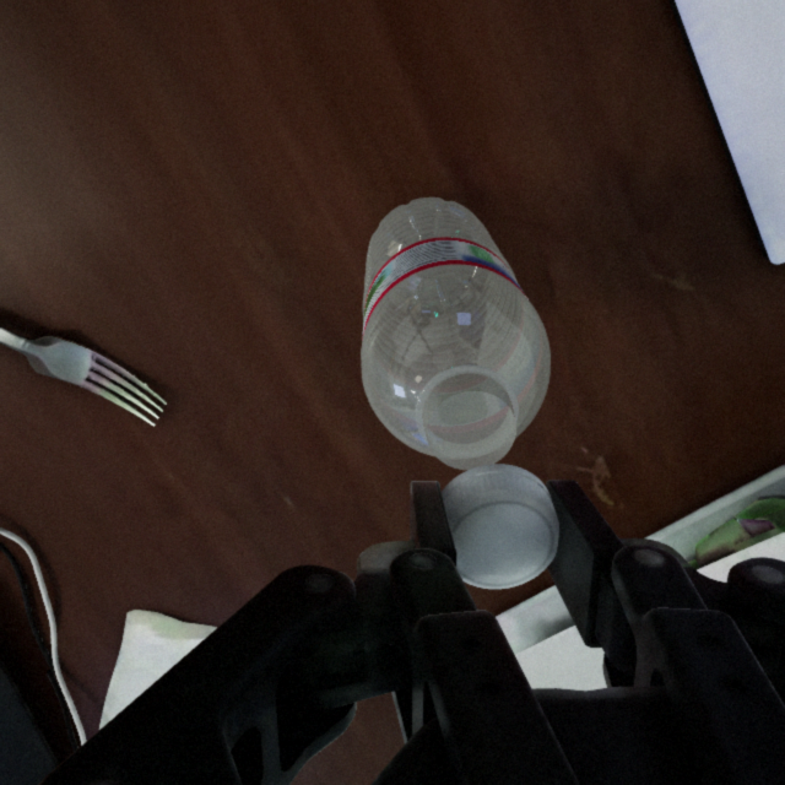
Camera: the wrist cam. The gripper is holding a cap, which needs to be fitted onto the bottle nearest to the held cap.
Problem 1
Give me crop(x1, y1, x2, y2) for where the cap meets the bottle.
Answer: crop(360, 290, 660, 590)
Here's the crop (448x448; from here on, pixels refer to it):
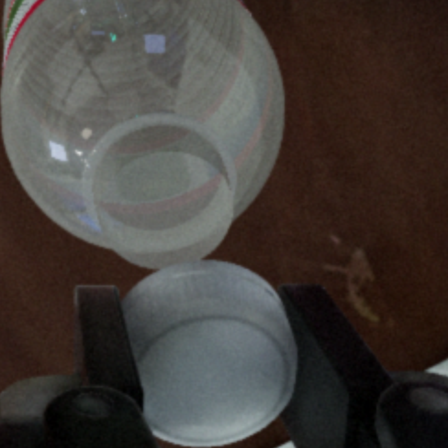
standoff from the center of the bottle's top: 27.3 mm
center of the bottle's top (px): (166, 212)
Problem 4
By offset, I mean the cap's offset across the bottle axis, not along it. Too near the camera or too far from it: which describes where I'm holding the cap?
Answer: Too far from it.
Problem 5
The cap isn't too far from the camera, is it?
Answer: Yes, it is.
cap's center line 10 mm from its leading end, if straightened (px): (207, 372)
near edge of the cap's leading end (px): (179, 261)
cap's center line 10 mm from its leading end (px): (207, 373)
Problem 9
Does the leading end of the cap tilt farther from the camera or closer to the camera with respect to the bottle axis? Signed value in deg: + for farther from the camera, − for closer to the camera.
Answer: -1
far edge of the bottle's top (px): (180, 268)
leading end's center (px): (197, 334)
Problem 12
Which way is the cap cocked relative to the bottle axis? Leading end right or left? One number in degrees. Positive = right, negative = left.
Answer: -1
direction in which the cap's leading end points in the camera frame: [-0.03, -0.44, 0.90]
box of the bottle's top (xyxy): [98, 150, 233, 270]
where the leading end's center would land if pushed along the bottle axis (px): (176, 248)
